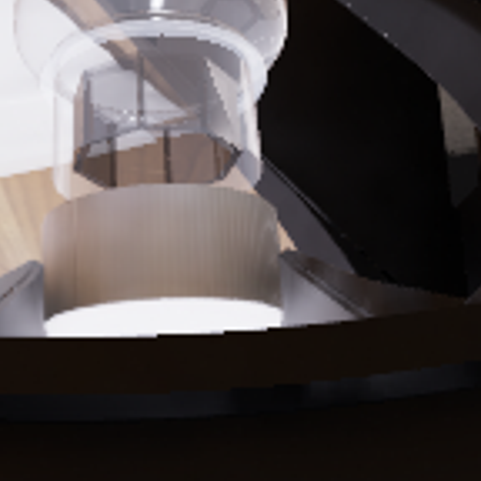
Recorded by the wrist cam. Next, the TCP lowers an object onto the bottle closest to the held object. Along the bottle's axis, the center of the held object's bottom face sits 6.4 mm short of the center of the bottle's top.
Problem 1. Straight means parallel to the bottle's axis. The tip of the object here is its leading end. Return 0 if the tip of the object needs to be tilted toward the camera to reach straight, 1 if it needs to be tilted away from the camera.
1
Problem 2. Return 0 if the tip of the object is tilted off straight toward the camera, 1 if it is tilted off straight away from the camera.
0
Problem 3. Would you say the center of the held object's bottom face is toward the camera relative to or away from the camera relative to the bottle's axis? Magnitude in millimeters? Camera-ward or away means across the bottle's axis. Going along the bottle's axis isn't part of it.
Away, 10.1 mm
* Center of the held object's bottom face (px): (159, 224)
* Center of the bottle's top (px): (155, 163)
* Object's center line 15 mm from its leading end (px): (163, 313)
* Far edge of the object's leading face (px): (160, 258)
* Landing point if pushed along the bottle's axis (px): (158, 189)
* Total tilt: 3°
